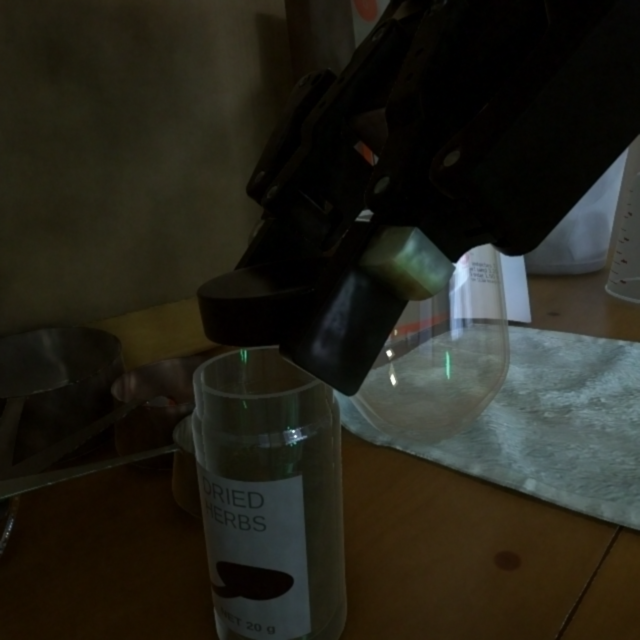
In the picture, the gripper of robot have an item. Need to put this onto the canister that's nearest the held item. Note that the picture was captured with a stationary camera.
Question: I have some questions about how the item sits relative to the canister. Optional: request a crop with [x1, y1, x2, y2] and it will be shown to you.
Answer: [30, 190, 400, 560]
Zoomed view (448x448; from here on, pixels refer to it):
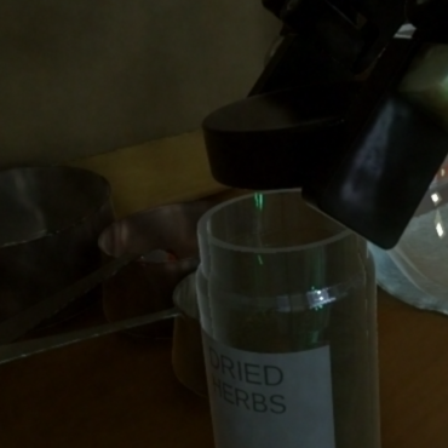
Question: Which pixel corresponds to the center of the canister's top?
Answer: [282, 216]
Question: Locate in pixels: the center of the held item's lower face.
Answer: [309, 154]
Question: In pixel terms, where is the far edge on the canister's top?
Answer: [282, 189]
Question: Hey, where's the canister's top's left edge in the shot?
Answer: [197, 223]
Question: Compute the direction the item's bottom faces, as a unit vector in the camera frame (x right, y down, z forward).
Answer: [0.15, 0.94, 0.29]
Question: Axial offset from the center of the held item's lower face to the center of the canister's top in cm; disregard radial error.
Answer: 1.39 cm
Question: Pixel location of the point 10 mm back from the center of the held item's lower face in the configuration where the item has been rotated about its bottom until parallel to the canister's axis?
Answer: [306, 111]
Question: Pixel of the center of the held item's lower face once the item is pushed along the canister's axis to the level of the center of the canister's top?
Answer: [312, 212]
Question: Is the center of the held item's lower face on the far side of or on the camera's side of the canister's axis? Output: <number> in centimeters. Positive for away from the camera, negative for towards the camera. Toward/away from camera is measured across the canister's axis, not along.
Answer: +0.15
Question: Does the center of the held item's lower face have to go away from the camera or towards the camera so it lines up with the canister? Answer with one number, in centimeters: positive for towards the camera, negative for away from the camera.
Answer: +0.15
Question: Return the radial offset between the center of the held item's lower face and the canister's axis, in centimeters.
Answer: 0.71 cm
